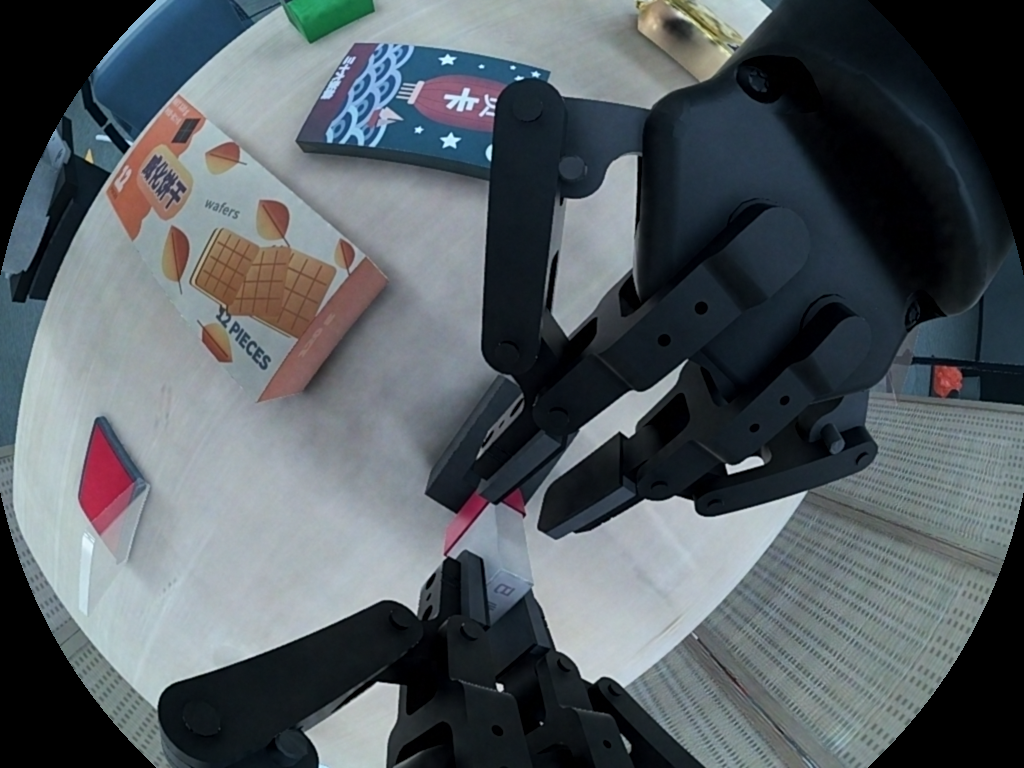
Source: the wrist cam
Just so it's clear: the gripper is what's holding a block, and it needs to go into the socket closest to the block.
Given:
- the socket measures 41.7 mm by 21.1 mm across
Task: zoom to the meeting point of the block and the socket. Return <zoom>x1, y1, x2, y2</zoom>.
<zoom>320, 330, 660, 670</zoom>
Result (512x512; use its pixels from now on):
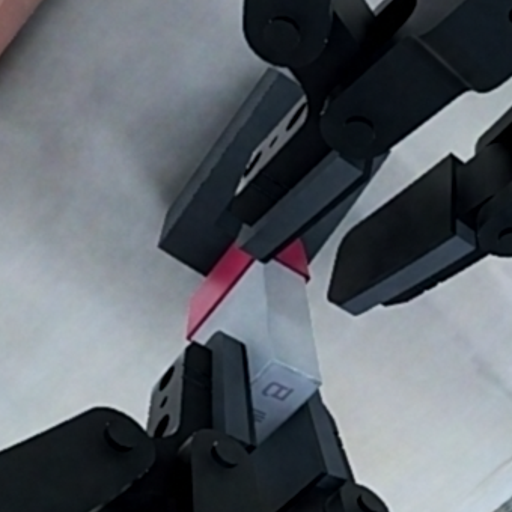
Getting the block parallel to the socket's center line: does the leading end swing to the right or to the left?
Left
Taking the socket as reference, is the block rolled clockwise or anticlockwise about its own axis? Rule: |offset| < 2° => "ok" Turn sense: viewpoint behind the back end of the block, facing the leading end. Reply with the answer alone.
ok
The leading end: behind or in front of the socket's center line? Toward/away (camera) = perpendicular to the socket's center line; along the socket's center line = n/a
Behind
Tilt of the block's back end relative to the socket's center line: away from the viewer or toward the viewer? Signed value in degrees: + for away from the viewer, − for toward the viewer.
6
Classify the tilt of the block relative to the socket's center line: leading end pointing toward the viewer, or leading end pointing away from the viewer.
Toward
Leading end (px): (244, 271)
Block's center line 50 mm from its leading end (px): (250, 374)
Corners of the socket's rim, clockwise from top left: (288, 118), (341, 155), (266, 258), (213, 224)
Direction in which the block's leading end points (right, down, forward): [-0.10, -0.18, 0.98]
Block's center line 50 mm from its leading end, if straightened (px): (256, 355)
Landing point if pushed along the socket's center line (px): (243, 265)
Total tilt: 7°
